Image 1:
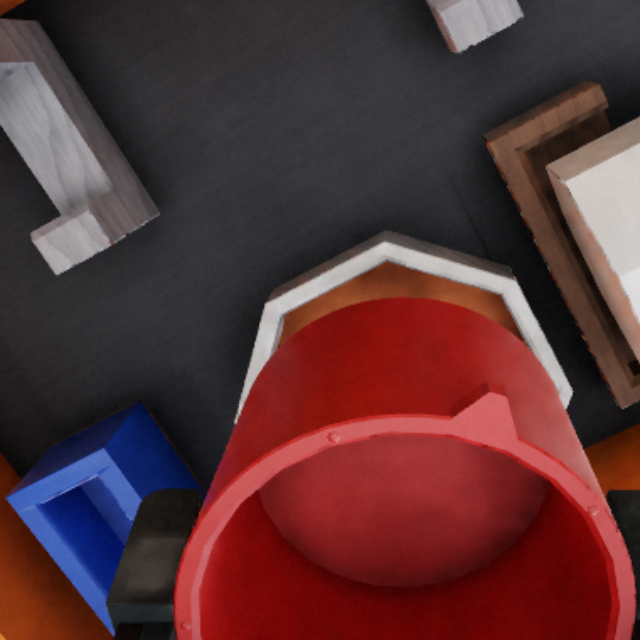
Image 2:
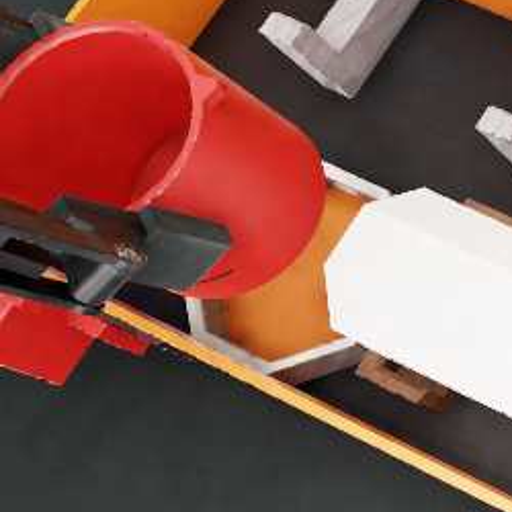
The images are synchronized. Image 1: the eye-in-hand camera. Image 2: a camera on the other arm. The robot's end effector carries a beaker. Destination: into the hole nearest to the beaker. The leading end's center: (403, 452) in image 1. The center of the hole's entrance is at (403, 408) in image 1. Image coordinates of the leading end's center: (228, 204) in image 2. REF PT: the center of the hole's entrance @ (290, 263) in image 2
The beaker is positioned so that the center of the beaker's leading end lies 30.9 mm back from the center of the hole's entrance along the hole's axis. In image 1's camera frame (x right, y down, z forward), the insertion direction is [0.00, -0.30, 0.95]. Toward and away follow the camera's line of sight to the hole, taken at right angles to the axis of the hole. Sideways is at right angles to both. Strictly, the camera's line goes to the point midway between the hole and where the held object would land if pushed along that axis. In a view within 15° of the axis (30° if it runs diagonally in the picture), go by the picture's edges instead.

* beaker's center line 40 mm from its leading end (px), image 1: (406, 612)
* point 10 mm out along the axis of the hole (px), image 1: (402, 429)
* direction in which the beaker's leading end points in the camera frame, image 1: [-0.03, -0.32, 0.95]
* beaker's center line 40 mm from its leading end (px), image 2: (94, 127)
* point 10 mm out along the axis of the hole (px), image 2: (265, 248)
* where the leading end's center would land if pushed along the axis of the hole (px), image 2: (309, 253)
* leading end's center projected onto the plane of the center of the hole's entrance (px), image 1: (406, 380)
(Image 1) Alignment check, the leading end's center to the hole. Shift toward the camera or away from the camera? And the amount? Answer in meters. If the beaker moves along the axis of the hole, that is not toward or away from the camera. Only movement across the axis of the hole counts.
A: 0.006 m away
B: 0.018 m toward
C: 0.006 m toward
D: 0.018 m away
A
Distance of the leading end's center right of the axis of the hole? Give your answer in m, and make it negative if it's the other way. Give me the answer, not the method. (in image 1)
0.000
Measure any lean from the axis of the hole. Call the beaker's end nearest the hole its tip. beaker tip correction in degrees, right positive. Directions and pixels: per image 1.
2
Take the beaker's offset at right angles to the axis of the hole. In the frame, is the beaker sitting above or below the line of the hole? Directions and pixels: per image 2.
Above
